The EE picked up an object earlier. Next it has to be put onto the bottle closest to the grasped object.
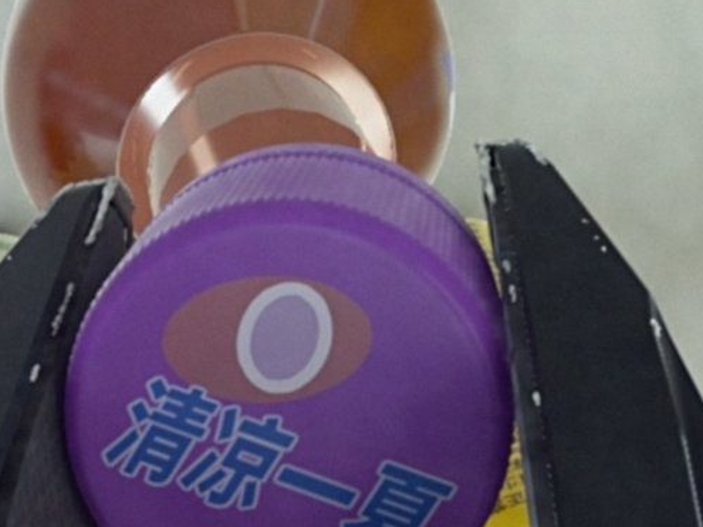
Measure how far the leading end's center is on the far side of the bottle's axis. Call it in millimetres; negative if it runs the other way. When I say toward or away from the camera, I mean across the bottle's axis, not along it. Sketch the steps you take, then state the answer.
Leading end at (311, 329), bottle at (277, 223)
Gap along the axis ≈ 29.6 mm
Pushed straight on, it lands at (267, 193)
Its miss has a component of 31.9 px closer to the camera
Scale that way ≈ 9.34 px/mm
Offset = 31.9 / 9.34 = 3.4 mm
=> -3.4
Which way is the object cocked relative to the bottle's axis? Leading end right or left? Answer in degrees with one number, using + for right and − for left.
11
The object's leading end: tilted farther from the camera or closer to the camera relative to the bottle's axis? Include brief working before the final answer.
Leading end at (311, 329)
10 mm back along its center line: (298, 379)
If it were straight, that would be at (332, 395)
The difference has a component of 24.3 px closer to the camera
At about 12.86 px/mm, that's 24.3 / 12.86 = 1.9 mm
Its tail end leans asin(1.9 / 10) = 11° that way, so its leading end points farther from the camera
=> Farther
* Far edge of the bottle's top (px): (310, 328)
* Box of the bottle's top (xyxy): [156, 108, 395, 334]
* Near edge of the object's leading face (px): (260, 147)
